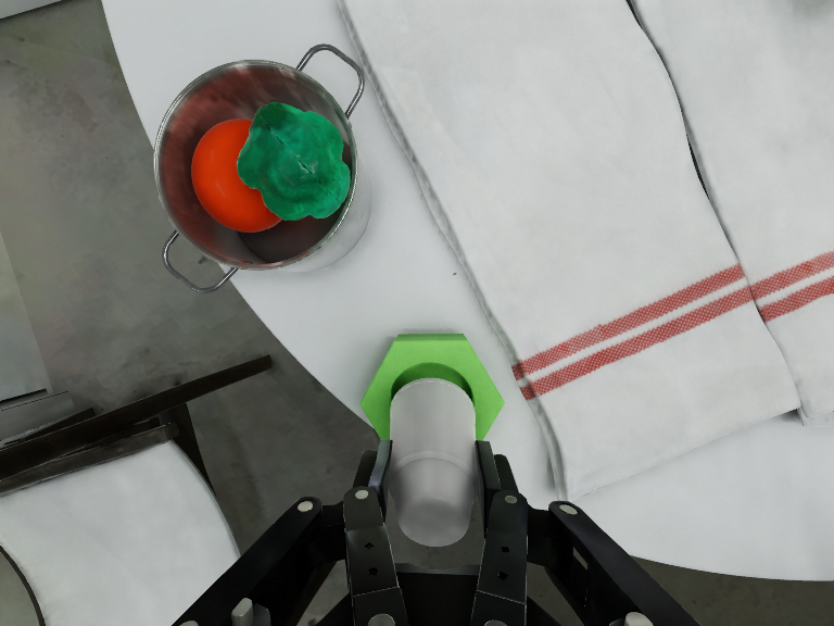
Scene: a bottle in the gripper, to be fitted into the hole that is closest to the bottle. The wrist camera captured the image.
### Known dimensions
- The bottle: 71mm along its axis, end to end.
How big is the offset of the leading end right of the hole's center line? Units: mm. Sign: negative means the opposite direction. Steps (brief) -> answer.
Leading end at (432, 414), hole at (431, 403)
Gap along the axis ≈ 7.4 mm
Pushed straight in, it lands at (432, 410)
Its miss has a component of 0.4 px right
Scale that way ≈ 1.81 px/mm
Offset = 0.4 / 1.81 = 0.2 mm
So: 0.2

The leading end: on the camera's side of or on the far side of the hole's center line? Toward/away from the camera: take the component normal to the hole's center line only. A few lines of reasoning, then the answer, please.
Leading end at (432, 414), hole at (431, 403)
Gap along the axis ≈ 7.4 mm
Pushed straight in, it lands at (432, 410)
Its miss has a component of 6.7 px away from the camera
Scale that way ≈ 1.78 px/mm
Offset = 6.7 / 1.78 = 3.8 mm
So: far side

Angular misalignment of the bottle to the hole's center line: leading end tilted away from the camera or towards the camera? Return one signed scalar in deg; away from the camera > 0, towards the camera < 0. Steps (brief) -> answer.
If it were straight, the bottle would be seen about 18° from end-on
It's seen about 33° from end-on
Its rear end leans 33 - 18 = 15° away from the camera, so its leading end points towards the camera
So: -15

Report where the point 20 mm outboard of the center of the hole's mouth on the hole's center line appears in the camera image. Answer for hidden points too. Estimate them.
(432, 414)

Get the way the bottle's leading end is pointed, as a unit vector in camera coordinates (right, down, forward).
[0.03, -0.32, 0.95]

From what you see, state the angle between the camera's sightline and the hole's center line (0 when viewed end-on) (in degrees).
16°

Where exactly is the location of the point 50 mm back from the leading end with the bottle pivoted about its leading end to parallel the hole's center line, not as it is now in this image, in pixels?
(433, 451)
